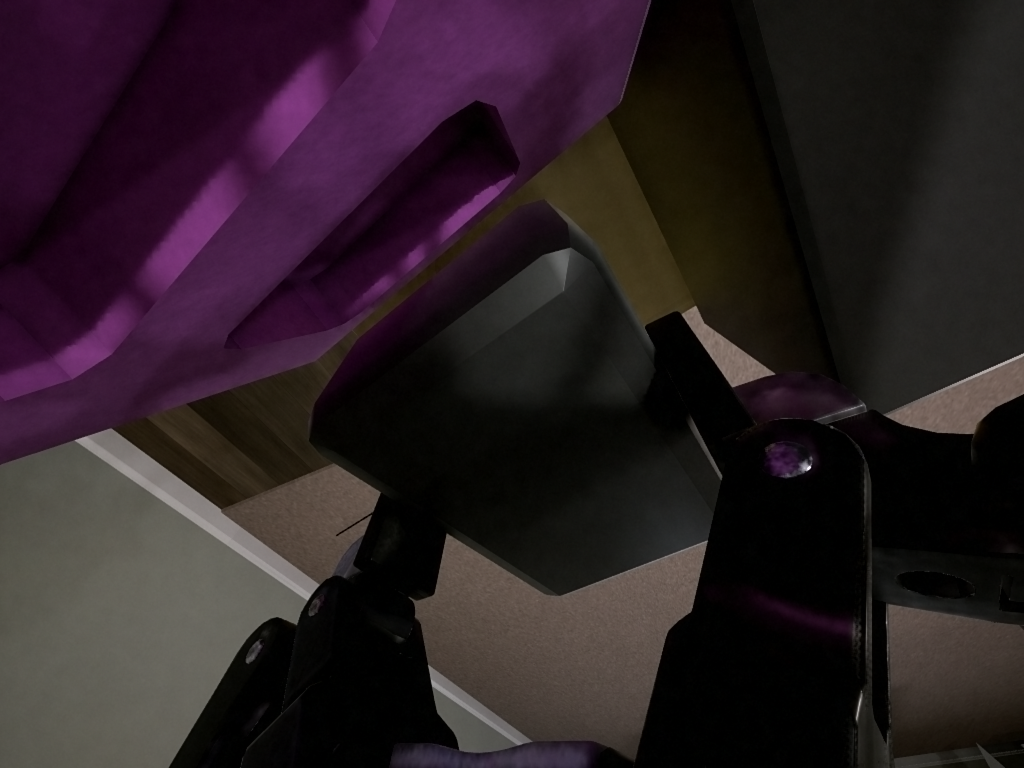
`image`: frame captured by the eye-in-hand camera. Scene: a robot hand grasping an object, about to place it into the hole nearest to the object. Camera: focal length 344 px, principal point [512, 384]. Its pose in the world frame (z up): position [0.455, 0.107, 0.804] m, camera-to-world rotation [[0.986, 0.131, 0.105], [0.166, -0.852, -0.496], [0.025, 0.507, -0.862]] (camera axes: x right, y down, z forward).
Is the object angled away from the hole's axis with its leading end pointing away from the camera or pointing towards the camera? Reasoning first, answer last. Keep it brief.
If it were straight, the object would be seen about 80° from end-on
It's seen about 100° from end-on
Its rear end leans 100 - 80 = 20° away from the camera, so its leading end points towards the camera
Answer: Towards
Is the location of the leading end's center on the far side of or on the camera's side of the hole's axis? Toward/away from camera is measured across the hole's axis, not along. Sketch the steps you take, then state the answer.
Leading end at [421, 300], hole at [386, 252]
Gap along the axis ≈ 14.8 mm
Pushed straight in, it lands at [378, 242]
Its miss has a component of 12.2 px towards the camera
Scale that way ≈ 1.68 px/mm
Offset = 12.2 / 1.68 = 7.3 mm
Answer: Camera's side
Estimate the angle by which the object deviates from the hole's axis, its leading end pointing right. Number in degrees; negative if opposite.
-8
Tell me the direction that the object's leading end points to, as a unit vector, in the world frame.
[-0.72, 0.69, 0.08]
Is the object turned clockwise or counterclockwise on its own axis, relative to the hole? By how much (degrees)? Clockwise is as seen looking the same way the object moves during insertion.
Counterclockwise, 1°
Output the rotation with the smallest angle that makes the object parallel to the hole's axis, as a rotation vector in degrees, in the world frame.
[-15, -16, 0]
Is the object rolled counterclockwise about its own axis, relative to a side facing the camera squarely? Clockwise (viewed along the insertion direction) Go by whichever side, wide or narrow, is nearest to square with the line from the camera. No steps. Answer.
Yes
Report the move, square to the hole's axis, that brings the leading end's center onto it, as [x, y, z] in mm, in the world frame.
[-0.3, -3.1, -6.6]
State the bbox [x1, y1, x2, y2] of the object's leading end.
[296, 193, 552, 422]
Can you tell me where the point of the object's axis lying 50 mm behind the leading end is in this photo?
[543, 429]
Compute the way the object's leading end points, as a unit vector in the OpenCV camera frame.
[-0.59, -0.64, -0.49]
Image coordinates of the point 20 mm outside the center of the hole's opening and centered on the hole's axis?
[437, 322]
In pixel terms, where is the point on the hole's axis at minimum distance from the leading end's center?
[424, 304]
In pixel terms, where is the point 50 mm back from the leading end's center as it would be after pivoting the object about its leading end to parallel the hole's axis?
[546, 472]
